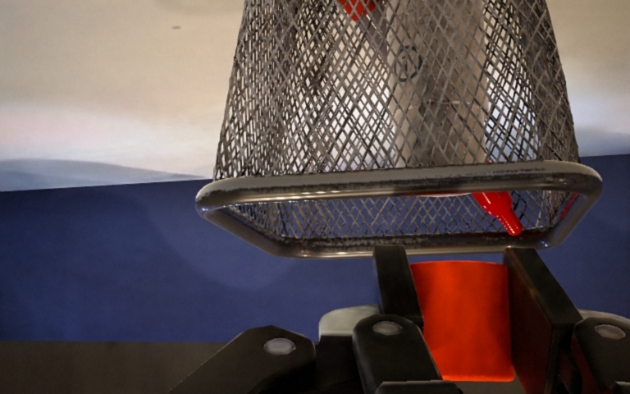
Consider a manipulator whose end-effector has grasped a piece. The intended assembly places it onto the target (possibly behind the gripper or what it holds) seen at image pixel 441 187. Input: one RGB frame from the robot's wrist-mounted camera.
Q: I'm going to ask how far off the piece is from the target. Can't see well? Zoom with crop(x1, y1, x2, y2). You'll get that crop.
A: crop(250, 14, 630, 394)
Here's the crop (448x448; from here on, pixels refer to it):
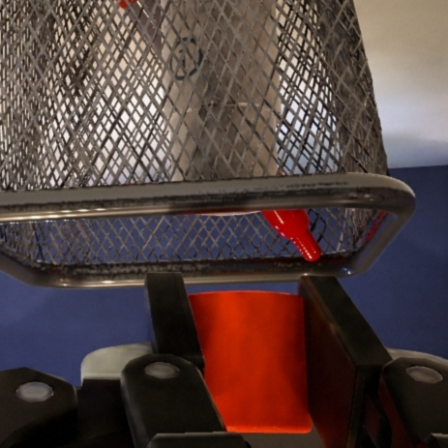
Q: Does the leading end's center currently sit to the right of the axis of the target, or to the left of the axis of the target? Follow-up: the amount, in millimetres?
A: right, 1.2 mm
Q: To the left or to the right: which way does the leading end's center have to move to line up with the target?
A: left
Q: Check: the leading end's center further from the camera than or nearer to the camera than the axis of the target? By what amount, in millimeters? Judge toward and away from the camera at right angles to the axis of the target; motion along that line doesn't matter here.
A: nearer, 16.9 mm
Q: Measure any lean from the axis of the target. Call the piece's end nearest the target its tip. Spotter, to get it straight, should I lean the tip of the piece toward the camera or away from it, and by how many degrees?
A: Toward the camera, 2°
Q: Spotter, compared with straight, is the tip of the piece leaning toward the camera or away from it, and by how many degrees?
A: Away from the camera, 2°
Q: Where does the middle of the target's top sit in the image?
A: (225, 205)
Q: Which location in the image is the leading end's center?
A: (235, 301)
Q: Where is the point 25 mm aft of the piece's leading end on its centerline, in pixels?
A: (240, 431)
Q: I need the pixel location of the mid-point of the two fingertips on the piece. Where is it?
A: (234, 322)
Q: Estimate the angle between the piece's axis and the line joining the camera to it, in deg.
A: 82°
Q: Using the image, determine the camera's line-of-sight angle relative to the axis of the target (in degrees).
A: 77°
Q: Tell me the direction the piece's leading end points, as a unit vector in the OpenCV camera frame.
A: [0.01, -0.97, 0.24]
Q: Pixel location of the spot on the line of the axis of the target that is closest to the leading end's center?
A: (230, 310)
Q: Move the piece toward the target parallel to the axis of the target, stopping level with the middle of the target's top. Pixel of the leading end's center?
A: (230, 186)
